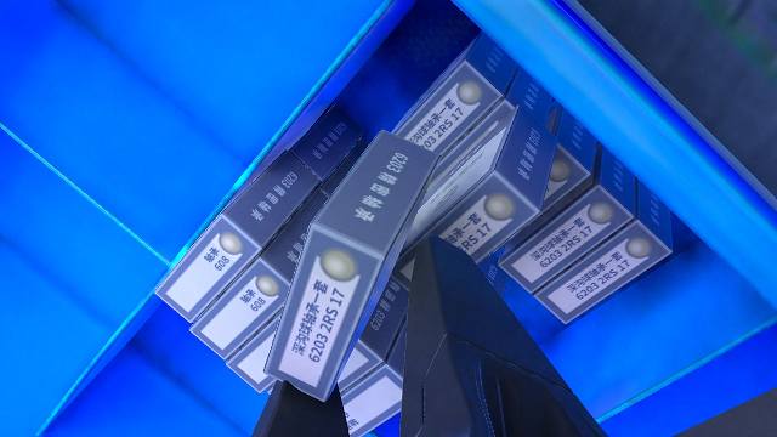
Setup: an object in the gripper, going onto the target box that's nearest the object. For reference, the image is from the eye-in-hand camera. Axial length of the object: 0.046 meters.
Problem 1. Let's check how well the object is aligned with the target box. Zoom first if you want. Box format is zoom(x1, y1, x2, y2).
zoom(220, 17, 640, 437)
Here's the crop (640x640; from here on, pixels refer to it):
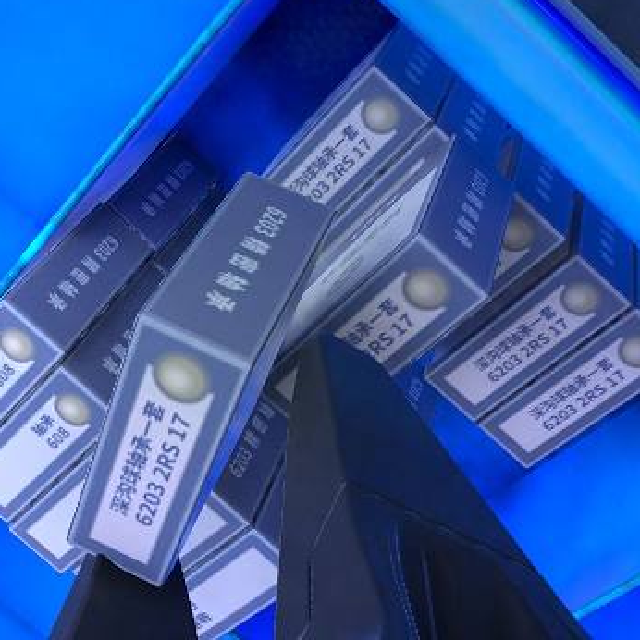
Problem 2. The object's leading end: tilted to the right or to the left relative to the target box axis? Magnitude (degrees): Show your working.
Leading end at (249, 297)
30 mm back along its center line: (189, 398)
If it were straight, that would be at (188, 395)
The difference has a component of 0.4 px to the right
At about 6.5 px/mm, that's 0.4 / 6.5 = 0.1 mm
Its tail end leans asin(0.1 / 30) = 0° that way
Answer: 0°
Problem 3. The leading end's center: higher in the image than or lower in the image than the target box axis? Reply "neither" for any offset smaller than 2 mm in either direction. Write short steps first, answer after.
Leading end at (249, 297), target box at (328, 168)
Gap along the axis ≈ 47.0 mm
Pushed straight on, it lands at (317, 189)
Its miss has a component of 22.2 px toward the bottom of the picture
Scale that way ≈ 4.51 px/mm
Offset = 22.2 / 4.51 = 4.9 mm
Answer: Lower
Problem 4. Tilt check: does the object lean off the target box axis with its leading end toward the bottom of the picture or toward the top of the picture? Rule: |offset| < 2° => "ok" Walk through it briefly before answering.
Leading end at (249, 297)
30 mm back along its center line: (189, 398)
If it were straight, that would be at (188, 395)
The difference has a component of 3.0 px toward the bottom of the picture
At about 5.58 px/mm, that's 3.0 / 5.58 = 0.5 mm
Its tail end leans asin(0.5 / 30) = 1° that way, so its leading end points toward the top of the picture
Answer: ok
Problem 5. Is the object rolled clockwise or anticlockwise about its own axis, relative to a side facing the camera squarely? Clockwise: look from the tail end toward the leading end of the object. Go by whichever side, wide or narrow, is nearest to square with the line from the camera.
Anticlockwise
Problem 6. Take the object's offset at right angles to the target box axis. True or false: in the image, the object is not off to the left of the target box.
False
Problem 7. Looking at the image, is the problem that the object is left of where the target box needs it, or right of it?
It's left of it.
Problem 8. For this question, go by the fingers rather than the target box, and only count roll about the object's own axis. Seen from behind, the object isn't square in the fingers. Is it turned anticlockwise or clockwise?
anticlockwise
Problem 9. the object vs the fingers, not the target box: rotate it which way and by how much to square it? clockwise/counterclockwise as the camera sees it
clockwise, 20°
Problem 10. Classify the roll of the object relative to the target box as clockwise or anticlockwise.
Anticlockwise
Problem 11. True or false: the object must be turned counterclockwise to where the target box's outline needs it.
False
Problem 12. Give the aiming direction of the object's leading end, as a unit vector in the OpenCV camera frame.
[0.29, -0.50, 0.82]
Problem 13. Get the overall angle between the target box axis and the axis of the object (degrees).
1°
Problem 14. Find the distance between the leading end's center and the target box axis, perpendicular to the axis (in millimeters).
5.3 mm
